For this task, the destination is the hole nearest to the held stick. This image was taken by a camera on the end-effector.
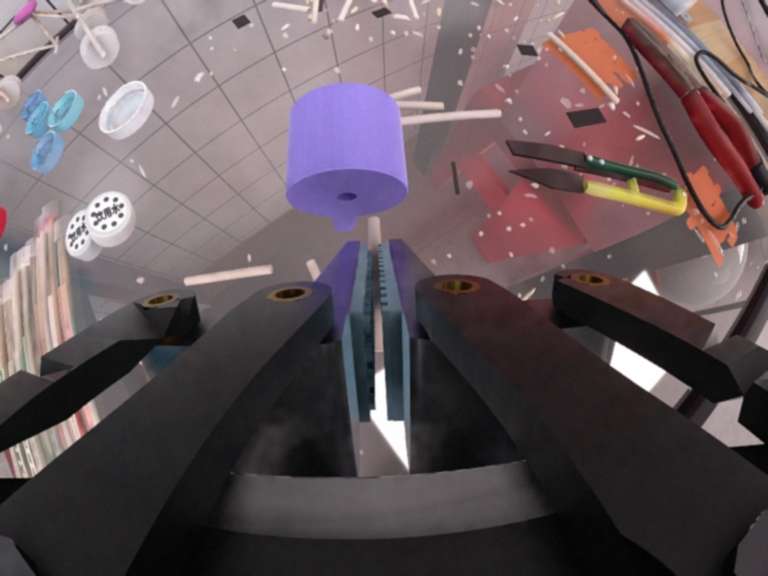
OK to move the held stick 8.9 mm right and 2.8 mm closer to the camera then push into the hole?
Not yet. That move goes the wrong way. Move the held stick 8.9 mm left and 2.8 mm closer to the camera. Then push it straight in.
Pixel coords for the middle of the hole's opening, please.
(347, 196)
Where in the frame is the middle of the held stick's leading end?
(373, 217)
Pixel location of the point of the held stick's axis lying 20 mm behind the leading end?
(376, 273)
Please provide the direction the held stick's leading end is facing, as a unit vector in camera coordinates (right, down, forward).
[-0.05, -0.99, 0.16]
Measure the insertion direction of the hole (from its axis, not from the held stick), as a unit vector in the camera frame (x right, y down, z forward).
[-0.06, -0.99, 0.14]
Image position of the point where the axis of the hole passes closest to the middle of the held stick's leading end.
(347, 216)
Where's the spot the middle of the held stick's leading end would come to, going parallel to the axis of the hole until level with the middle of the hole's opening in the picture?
(372, 198)
